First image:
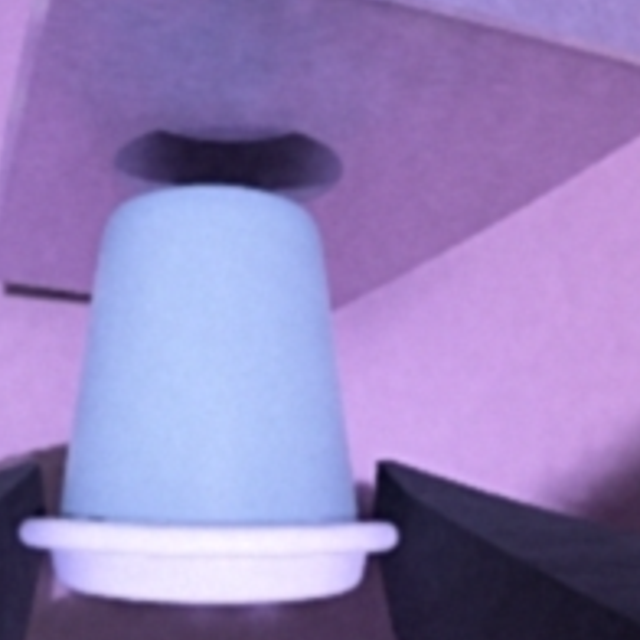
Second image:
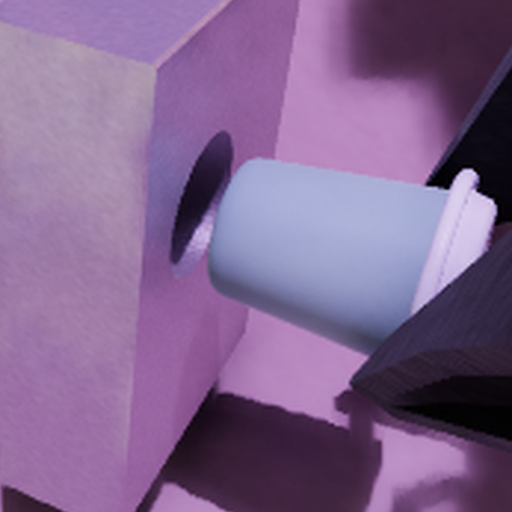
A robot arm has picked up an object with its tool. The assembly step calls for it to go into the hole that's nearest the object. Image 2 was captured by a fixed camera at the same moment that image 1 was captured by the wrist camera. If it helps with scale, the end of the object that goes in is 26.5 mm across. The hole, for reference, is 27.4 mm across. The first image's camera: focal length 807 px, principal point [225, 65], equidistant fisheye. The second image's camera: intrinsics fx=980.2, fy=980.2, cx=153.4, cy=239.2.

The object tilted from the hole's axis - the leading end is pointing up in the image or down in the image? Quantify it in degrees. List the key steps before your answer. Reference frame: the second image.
Leading end at [231, 224]
30 mm back along its center line: [399, 273]
If it were straight, that would be at [398, 279]
The difference has a component of 6.3 px up in the image
At about 6.04 px/mm, that's 6.3 / 6.04 = 1.0 mm
Its tail end leans asin(1.0 / 30) = 2° that way, so its leading end points down in the image
So: Down, 2°
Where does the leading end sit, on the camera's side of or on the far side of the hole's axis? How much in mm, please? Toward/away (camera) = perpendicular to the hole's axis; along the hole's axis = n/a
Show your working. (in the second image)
The second image: leading end at [231, 224], hole at [202, 205]
The first image: leading end at [211, 223], hole at [227, 173]
Let g be the gap along the axis, d the offset away from the second image's camera, and s the offset downward in the second image
s ≈ 1.6 mm
In the second image it looks 5.8 mm out along the axis: 0.96 g + 0.27 d = 5.8
In the first image it looks -1.7 mm across the axis (right is positive): 0.57 d - 0.82 s = -1.7
Solving: g = 6.2 mm, d = -0.7 mm
So: Camera's side, 0.7 mm
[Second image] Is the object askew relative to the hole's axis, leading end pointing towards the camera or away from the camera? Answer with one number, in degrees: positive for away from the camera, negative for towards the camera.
1
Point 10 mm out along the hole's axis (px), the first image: [225, 253]
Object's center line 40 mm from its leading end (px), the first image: [208, 576]
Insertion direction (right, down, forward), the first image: [0.02, -0.86, 0.51]
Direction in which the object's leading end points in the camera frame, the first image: [0.00, -0.84, 0.55]
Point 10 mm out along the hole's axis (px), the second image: [255, 222]
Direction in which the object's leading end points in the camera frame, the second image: [-0.90, -0.28, 0.33]
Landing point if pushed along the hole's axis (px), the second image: [199, 213]
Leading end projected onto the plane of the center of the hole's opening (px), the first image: [213, 174]
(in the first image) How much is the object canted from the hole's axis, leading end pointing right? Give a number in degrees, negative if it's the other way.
-1
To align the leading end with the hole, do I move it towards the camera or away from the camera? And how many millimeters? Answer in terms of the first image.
Towards, 0.3 mm
